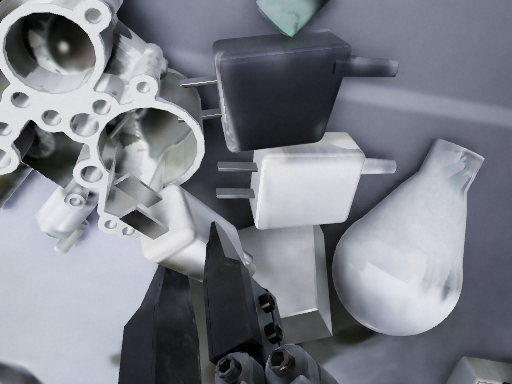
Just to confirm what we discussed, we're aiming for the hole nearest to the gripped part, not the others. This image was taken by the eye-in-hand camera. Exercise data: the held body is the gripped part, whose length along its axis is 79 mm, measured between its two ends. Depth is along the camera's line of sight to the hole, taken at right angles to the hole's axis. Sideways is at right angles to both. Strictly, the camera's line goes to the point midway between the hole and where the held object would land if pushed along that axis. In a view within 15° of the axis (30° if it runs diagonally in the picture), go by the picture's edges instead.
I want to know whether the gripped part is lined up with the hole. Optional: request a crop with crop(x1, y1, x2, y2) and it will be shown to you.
crop(190, 210, 290, 310)
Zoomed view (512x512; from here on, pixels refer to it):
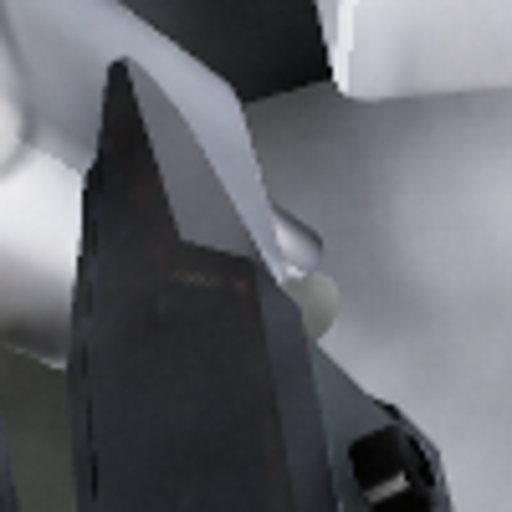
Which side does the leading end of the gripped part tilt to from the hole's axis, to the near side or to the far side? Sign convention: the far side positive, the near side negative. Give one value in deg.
+21
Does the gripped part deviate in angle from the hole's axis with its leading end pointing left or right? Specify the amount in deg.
13° right
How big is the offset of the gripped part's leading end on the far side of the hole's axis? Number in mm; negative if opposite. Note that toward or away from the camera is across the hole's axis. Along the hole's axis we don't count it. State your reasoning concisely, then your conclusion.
Leading end at [301, 254], hole at [282, 317]
Gap along the axis ≈ 2.3 mm
Pushed straight in, it lands at [313, 272]
Its miss has a component of 20.6 px to the far side
Scale that way ≈ 7.69 px/mm
Offset = 20.6 / 7.69 = 2.7 mm
Answer: +2.7
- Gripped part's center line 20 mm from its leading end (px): [187, 178]
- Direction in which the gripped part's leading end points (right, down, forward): [0.43, 0.42, 0.80]
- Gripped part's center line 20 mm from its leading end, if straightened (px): [199, 88]
